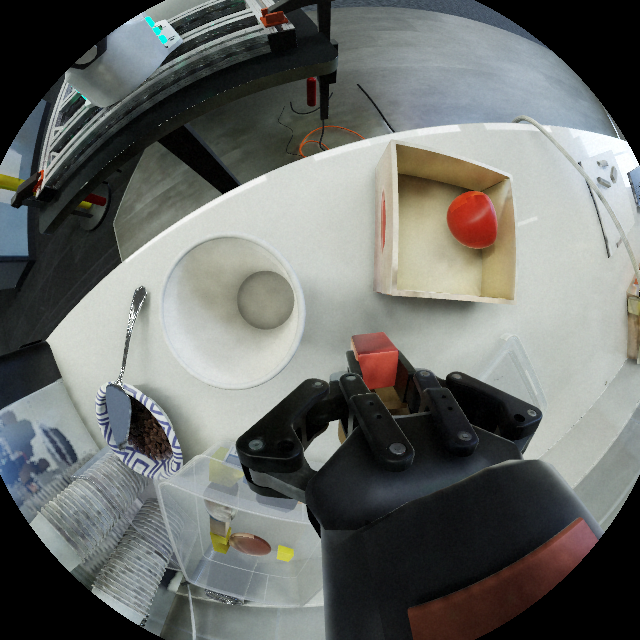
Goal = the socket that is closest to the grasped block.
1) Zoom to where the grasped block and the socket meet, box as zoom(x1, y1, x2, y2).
zoom(270, 310, 470, 510)
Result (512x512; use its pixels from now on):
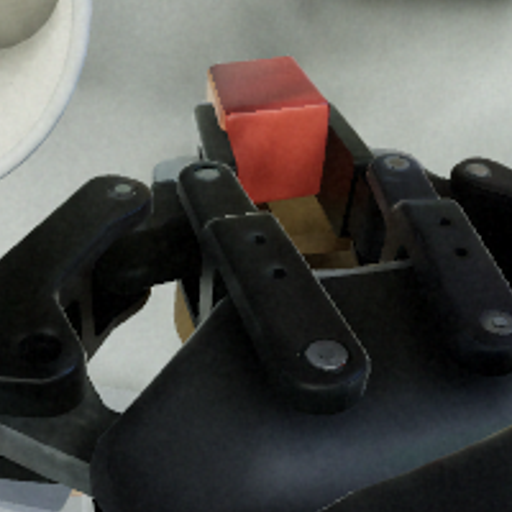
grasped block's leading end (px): [261, 172]
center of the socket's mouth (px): [328, 215]
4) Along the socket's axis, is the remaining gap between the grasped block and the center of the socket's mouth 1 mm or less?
no
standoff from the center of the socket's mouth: 11 mm
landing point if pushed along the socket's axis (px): [258, 208]
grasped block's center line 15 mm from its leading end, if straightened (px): [266, 121]
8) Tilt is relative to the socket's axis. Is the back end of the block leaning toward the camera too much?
Yes
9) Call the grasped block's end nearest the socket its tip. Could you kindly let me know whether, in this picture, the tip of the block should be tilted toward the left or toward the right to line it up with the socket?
The tip should be tilted toward the left.
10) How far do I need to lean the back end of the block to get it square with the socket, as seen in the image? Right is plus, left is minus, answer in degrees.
2.7°
